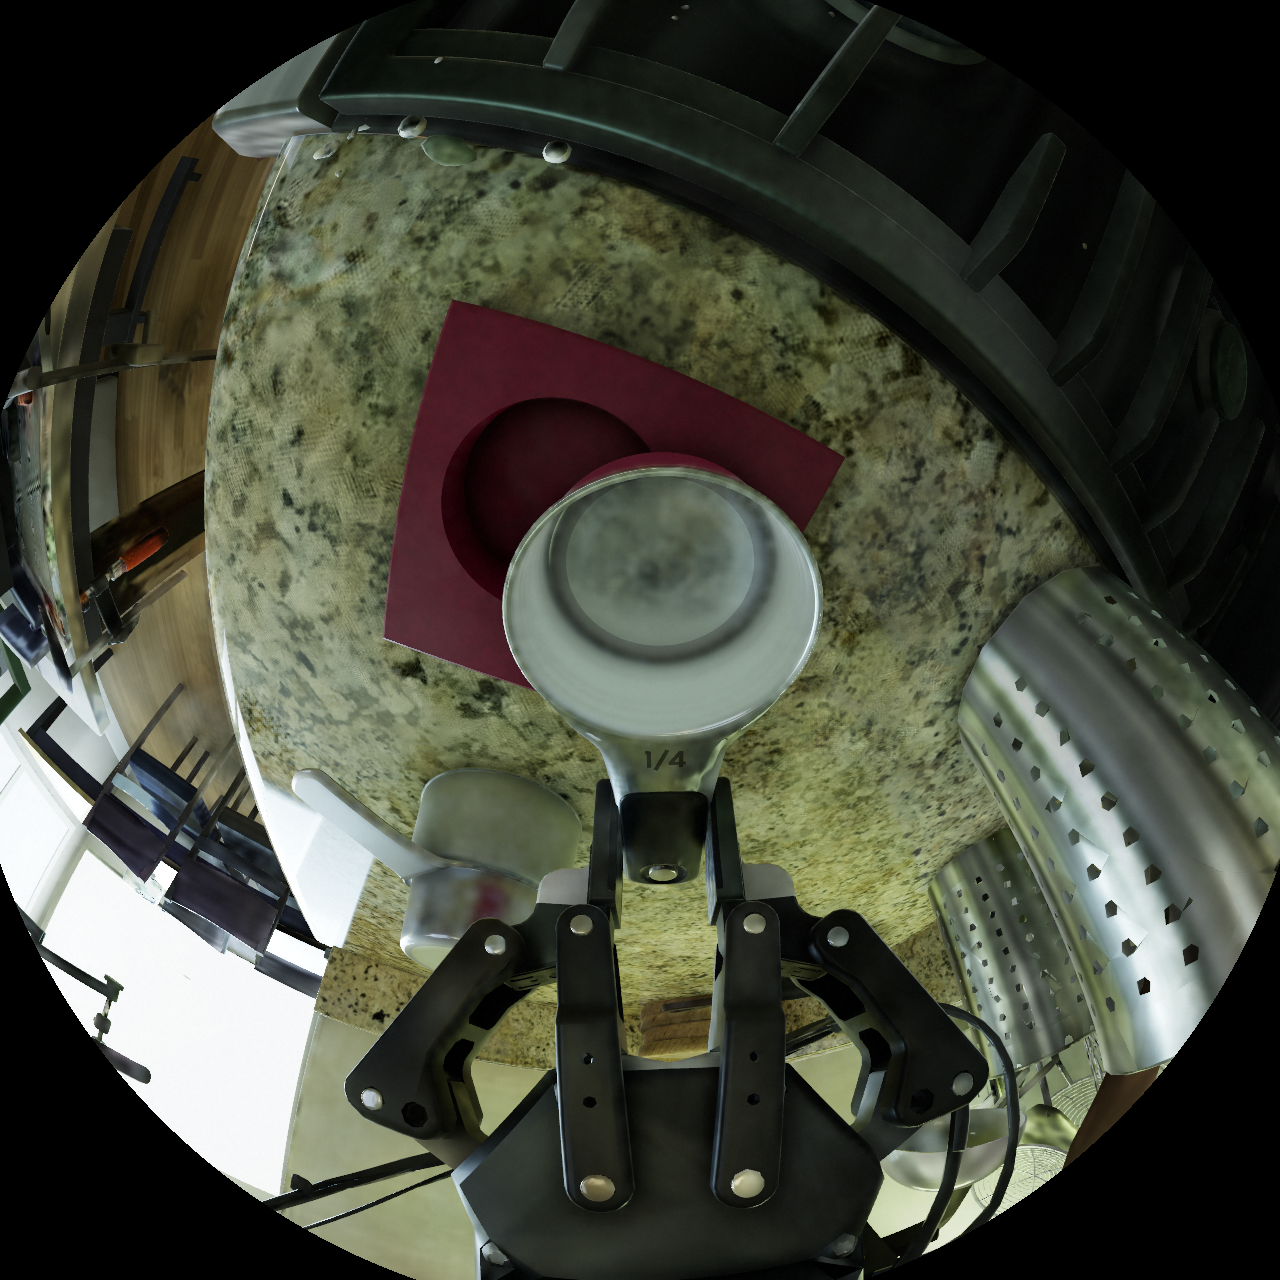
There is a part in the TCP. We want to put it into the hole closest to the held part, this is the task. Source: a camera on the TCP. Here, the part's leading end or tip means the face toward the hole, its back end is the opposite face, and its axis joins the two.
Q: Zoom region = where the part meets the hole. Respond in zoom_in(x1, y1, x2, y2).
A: zoom_in(240, 60, 960, 780)
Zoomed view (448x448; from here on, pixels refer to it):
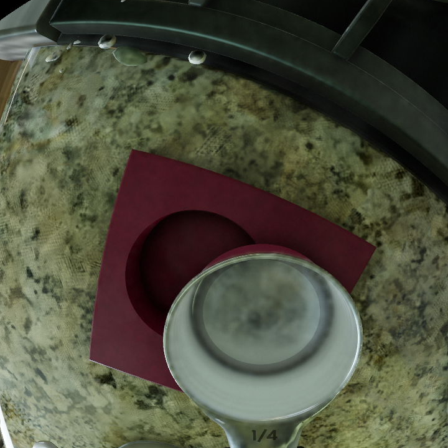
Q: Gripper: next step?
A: Move the part 27.6 mm left and 3.8 mm to the near side. Then push it straight in.
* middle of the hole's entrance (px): (193, 282)
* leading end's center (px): (261, 315)
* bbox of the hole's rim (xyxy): [125, 209, 266, 345]
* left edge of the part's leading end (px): (189, 303)
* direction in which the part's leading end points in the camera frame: [0.01, -0.58, 0.82]
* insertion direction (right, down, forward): [0.00, -0.56, 0.83]
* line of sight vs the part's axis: 26°
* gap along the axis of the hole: 11.6 mm
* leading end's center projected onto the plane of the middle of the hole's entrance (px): (260, 303)
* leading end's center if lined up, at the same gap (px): (188, 293)
